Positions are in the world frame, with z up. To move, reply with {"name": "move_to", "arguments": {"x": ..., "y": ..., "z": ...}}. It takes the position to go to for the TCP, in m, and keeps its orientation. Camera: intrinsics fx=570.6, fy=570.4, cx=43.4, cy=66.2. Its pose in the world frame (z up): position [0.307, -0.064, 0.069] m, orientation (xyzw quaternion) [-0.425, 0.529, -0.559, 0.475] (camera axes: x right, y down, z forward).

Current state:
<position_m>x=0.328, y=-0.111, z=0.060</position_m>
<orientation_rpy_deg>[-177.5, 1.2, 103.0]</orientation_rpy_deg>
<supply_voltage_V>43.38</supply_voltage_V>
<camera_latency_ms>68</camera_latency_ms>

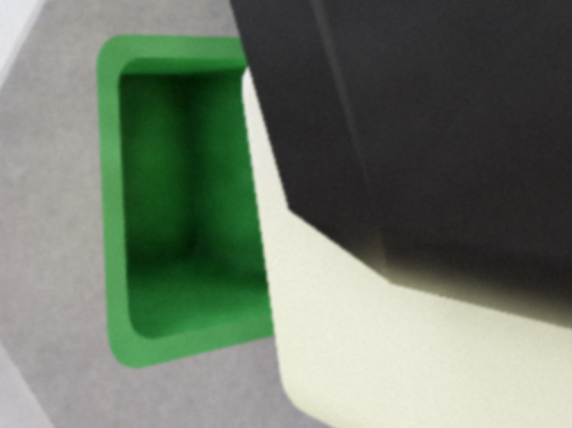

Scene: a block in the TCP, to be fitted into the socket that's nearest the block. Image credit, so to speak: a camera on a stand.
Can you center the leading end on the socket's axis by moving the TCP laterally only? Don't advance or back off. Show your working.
Now at x=0.328, y=-0.111, z=0.060
Move by x=0.000, y=-0.002, z=0.000
x: 0.328 + 0.000 = 0.328
y: -0.111 - 0.002 = -0.113
z: 0.060 + 0.000 = 0.060
Answer: {"name": "move_to", "arguments": {"x": 0.328, "y": -0.113, "z": 0.060}}
